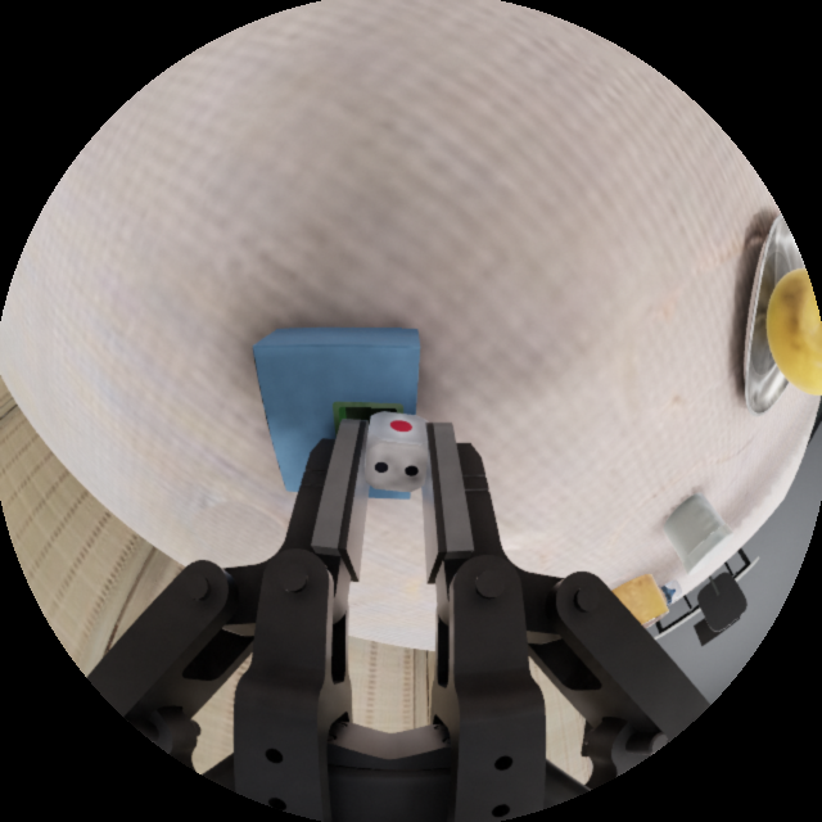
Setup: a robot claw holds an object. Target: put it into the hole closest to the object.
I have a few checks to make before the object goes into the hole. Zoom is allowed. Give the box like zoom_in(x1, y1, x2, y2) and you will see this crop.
zoom_in(270, 330, 490, 550)
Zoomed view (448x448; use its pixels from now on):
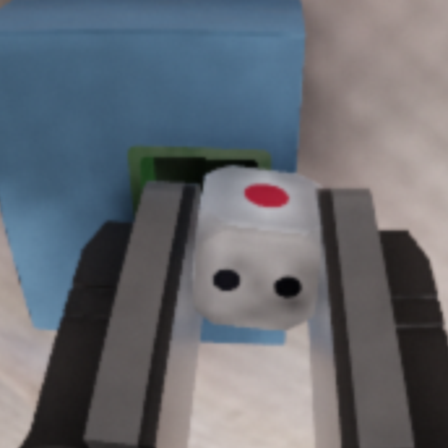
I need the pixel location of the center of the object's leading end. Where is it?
[258, 216]
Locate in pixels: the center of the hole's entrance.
[200, 208]
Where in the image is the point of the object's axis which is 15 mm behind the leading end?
[257, 282]
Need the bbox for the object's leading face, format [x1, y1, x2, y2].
[197, 159, 324, 267]
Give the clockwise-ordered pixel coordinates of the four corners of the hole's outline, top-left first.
[139, 156], [259, 160], [257, 256], [148, 251]
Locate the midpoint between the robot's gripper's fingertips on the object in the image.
[255, 271]
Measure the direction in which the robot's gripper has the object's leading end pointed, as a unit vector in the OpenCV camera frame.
[-0.03, -0.46, 0.89]
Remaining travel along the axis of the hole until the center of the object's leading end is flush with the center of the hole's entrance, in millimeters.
1.6 mm
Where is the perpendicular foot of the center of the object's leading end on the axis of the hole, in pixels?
[199, 214]
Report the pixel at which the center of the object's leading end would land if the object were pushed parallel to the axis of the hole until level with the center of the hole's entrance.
[258, 210]
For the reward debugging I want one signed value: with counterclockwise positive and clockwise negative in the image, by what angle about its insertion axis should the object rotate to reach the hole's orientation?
7°
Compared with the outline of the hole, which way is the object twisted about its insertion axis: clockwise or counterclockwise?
It's twisted clockwise.
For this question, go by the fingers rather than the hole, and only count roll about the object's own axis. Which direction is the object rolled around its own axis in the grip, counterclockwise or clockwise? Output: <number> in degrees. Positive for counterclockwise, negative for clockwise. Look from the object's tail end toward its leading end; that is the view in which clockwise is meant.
-7
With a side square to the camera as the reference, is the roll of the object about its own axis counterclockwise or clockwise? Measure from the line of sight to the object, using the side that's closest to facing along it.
Clockwise
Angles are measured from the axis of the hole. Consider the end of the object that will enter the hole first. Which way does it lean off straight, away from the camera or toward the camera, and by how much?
Away from the camera, 3°
